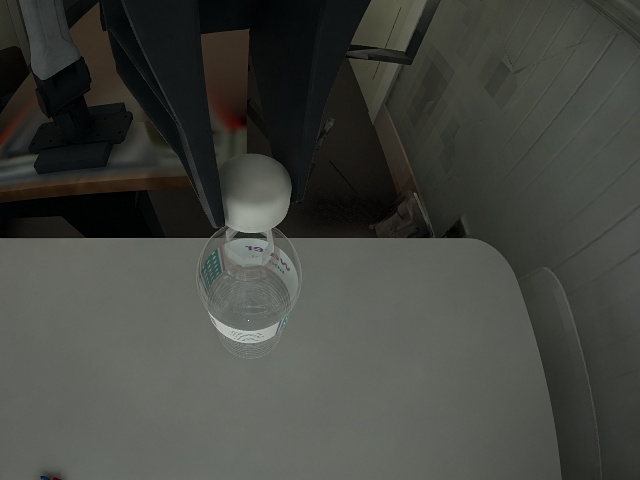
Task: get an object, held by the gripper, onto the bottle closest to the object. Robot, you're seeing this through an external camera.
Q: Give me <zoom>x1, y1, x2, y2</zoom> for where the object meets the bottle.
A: <zoom>160, 140, 340, 320</zoom>
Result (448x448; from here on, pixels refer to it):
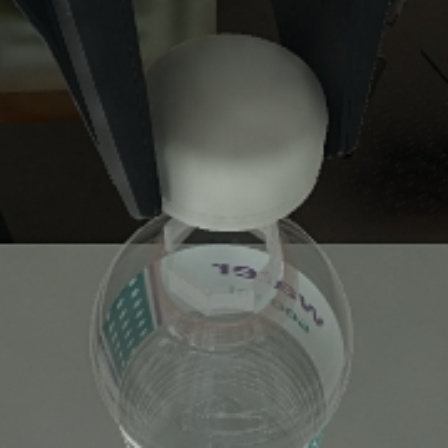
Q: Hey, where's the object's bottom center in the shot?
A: (227, 151)
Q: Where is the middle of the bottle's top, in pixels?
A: (222, 241)
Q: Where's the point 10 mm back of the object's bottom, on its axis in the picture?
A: (230, 107)
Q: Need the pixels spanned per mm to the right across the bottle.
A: 5.3
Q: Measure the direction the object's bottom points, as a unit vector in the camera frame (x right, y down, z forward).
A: [-0.22, 0.51, 0.83]
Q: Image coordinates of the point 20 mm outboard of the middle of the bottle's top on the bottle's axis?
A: (223, 181)
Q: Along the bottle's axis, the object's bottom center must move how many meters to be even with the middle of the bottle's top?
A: 0.033 m
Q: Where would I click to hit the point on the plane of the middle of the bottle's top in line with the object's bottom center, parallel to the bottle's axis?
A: (223, 256)
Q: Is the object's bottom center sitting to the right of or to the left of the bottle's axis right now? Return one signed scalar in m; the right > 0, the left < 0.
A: 0.000
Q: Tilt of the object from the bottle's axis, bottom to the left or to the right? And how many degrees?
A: left, 1 degree
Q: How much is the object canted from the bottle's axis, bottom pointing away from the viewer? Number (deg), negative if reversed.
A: -2
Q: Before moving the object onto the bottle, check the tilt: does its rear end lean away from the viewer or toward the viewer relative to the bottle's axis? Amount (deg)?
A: away, 2 degrees
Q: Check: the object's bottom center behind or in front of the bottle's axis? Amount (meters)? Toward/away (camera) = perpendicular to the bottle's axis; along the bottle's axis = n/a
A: in front, 0.003 m
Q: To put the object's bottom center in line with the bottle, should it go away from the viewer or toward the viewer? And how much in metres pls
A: away, 0.003 m
